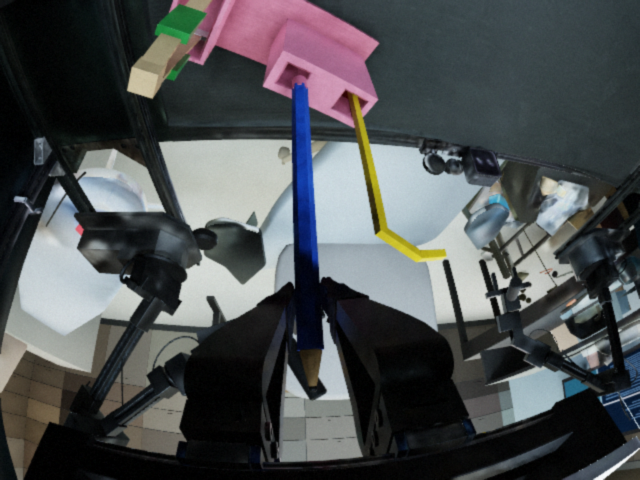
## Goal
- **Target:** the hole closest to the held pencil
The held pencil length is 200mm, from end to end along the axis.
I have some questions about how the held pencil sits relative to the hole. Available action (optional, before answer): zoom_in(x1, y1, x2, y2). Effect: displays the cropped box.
zoom_in(240, 30, 340, 130)
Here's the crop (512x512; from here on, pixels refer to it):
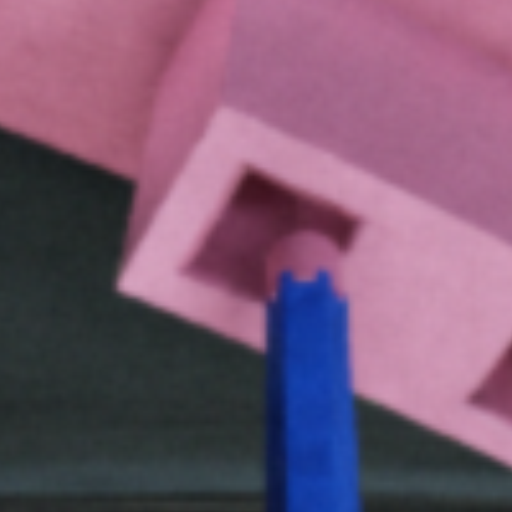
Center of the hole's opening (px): (270, 245)
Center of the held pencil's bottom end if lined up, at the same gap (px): (269, 259)
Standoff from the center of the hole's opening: 4.6 mm
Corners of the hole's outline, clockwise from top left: (241, 164), (365, 222), (298, 323), (178, 270)
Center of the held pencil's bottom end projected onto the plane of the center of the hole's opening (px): (305, 243)
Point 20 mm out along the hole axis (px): (267, 311)
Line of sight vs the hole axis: 27°
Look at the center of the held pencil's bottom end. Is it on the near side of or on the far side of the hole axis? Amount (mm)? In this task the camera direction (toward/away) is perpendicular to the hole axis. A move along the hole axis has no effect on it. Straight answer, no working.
Near side, 0.5 mm
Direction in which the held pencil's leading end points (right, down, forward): [-0.06, -0.89, 0.45]
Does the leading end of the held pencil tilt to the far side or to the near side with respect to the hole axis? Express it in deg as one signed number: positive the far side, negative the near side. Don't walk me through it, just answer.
-6
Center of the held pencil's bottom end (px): (304, 257)
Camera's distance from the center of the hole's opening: 24.5 cm
